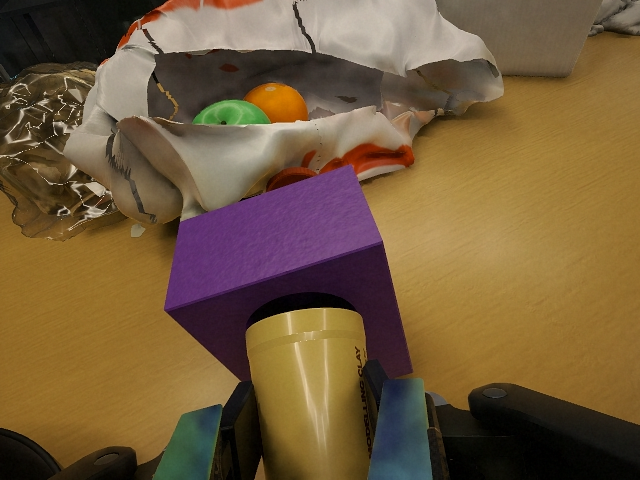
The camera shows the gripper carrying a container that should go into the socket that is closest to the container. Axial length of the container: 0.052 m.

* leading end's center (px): (305,328)
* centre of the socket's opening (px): (303,328)
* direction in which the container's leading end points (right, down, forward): [-0.15, -0.86, 0.48]
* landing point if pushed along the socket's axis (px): (302,313)
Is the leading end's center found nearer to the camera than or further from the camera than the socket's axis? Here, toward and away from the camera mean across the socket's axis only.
nearer
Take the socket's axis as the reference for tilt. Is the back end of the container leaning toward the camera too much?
No
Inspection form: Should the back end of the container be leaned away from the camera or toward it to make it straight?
The back end should be leaned 17° toward the camera.
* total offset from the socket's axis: 11.3 mm
